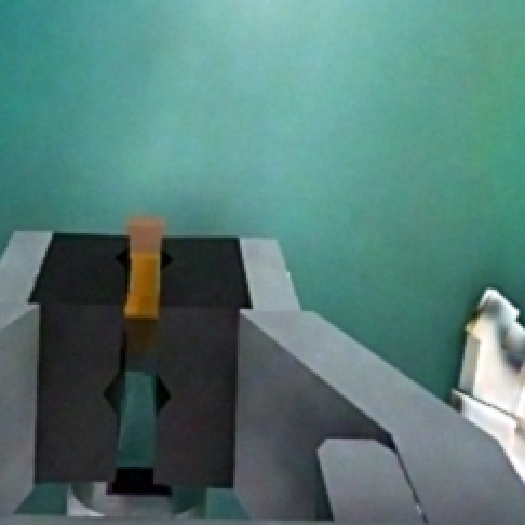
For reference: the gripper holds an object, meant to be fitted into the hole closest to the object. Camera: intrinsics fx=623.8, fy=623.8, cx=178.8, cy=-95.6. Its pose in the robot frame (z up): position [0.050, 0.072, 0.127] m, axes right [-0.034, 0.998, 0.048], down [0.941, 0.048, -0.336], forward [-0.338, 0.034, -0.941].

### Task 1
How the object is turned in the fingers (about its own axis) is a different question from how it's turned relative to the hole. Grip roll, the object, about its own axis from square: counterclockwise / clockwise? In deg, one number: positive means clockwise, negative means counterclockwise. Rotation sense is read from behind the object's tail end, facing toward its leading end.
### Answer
0
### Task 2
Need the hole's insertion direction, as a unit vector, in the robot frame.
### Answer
[1.00, 0.00, 0.00]
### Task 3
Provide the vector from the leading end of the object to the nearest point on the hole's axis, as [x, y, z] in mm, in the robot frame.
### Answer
[0.0, 0.3, 0.2]
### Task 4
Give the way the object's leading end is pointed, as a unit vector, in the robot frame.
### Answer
[0.92, 0.02, -0.39]
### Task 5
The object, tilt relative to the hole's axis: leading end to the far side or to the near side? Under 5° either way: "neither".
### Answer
far side
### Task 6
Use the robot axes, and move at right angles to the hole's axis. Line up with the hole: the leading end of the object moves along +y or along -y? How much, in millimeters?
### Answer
0.3 mm +y
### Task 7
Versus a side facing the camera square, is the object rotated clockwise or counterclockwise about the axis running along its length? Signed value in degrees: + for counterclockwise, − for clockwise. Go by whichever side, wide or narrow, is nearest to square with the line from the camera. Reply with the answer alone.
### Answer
-2
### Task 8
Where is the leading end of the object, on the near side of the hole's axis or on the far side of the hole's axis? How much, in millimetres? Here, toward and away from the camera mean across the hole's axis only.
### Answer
0.2 mm to the far side
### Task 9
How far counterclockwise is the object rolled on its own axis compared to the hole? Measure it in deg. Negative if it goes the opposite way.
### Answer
-2
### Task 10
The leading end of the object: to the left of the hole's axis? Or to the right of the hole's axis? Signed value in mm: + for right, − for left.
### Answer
-0.3
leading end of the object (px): (142, 358)
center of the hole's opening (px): (139, 480)
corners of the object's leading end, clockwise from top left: (122, 345), (163, 346), (162, 372), (119, 371)
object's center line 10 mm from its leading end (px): (144, 281)
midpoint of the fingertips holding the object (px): (145, 284)
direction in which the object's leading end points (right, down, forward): [-0.03, 1.00, 0.06]
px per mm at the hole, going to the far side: 4.5
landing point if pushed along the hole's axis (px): (136, 479)
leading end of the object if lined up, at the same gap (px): (144, 359)
